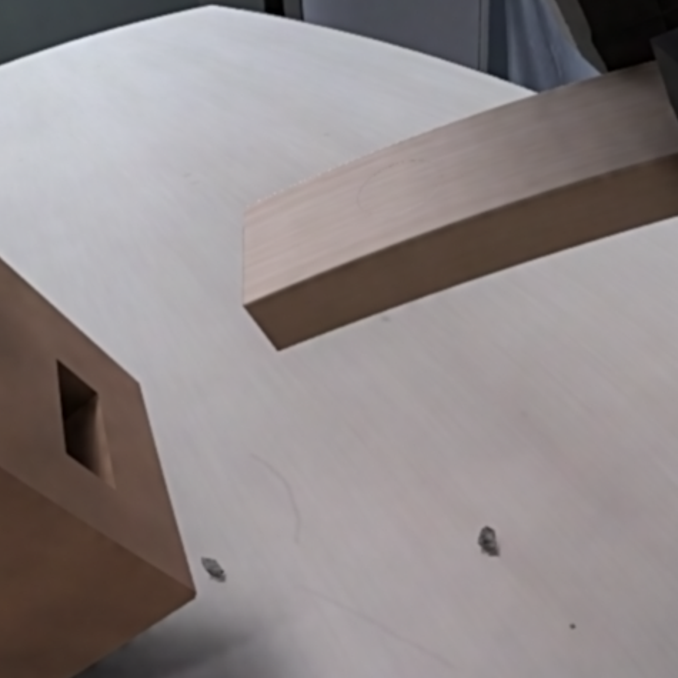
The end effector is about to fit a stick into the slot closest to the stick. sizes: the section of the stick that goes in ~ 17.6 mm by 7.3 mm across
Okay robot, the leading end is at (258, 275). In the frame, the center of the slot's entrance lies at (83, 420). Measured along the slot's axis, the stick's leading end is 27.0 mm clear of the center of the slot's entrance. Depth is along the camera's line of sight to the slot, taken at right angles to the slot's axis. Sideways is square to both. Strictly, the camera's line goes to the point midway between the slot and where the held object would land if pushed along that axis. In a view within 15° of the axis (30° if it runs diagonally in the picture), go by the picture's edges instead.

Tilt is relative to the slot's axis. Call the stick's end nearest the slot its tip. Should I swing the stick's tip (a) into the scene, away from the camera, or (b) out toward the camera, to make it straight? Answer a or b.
b

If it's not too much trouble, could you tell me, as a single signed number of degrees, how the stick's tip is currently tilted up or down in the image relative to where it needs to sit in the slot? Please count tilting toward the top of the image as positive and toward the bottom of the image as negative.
+12°

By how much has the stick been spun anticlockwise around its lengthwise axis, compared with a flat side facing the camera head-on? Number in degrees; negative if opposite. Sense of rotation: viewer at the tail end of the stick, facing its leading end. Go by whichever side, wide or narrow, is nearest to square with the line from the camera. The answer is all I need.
35

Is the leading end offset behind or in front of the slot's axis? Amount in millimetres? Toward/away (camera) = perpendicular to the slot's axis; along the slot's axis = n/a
In front, 4 mm

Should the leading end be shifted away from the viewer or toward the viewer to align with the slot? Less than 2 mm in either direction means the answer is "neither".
Away
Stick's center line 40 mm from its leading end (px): (621, 145)
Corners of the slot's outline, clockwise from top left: (56, 357), (98, 393), (116, 490), (65, 453)
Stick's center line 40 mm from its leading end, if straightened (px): (557, 88)
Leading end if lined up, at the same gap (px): (266, 282)
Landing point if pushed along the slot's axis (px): (68, 420)
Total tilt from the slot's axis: 19 degrees
